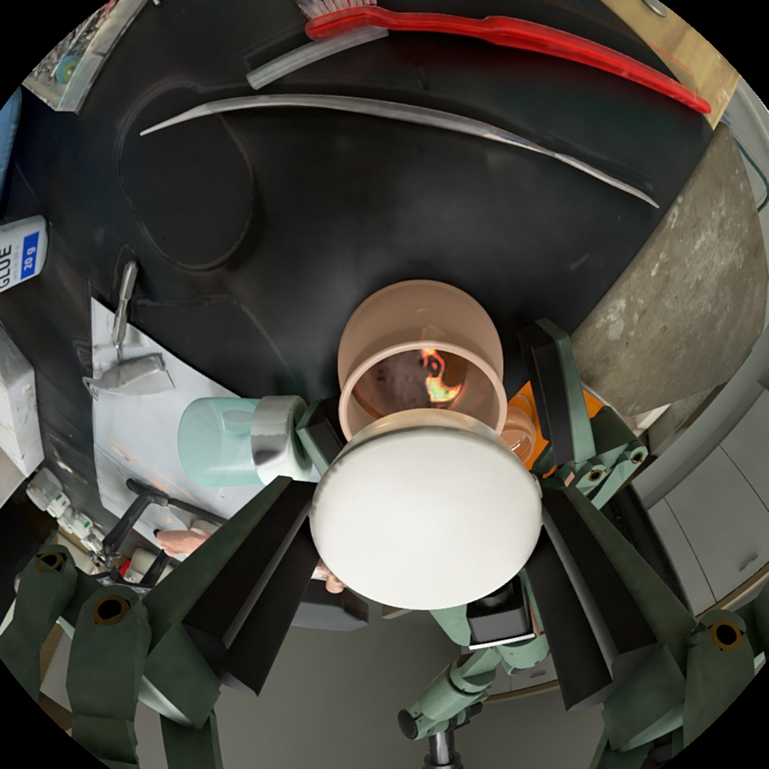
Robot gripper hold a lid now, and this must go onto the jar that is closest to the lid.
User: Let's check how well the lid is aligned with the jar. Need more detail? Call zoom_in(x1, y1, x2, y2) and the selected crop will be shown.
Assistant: zoom_in(220, 250, 580, 610)
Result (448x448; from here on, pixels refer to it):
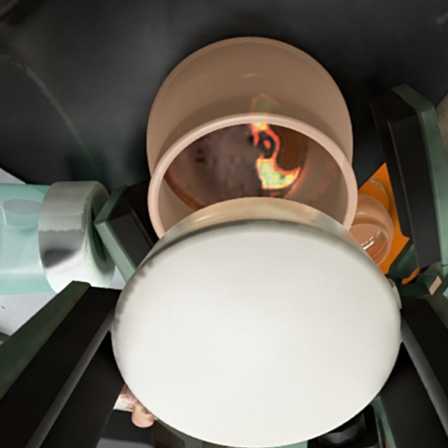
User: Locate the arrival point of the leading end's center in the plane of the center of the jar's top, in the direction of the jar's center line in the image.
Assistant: [255, 265]
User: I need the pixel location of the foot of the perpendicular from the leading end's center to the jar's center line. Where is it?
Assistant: [255, 259]
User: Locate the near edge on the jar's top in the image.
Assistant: [247, 112]
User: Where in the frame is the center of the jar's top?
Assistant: [253, 212]
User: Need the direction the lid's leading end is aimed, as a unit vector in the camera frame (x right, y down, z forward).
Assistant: [0.11, -0.22, 0.97]
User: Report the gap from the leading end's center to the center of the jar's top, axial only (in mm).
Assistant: 15.6 mm
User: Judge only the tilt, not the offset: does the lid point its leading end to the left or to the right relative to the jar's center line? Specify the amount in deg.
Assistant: Right, 1°
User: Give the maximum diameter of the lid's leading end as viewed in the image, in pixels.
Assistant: 239 px
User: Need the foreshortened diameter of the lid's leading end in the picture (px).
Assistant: 200 px
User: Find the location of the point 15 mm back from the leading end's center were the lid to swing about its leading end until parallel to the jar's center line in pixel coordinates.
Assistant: [257, 367]
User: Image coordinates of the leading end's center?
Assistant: [256, 312]
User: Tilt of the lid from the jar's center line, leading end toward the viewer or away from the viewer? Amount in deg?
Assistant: Away, 18°
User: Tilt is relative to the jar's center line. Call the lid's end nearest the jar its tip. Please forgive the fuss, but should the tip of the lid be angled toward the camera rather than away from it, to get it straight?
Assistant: Yes
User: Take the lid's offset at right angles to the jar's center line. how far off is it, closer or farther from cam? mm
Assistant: farther, 17.4 mm
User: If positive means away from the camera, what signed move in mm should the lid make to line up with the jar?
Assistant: -17.4 mm
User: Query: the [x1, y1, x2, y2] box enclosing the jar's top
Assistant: [147, 114, 357, 283]
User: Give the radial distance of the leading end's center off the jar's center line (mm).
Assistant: 17.4 mm
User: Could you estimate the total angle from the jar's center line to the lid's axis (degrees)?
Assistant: 18°
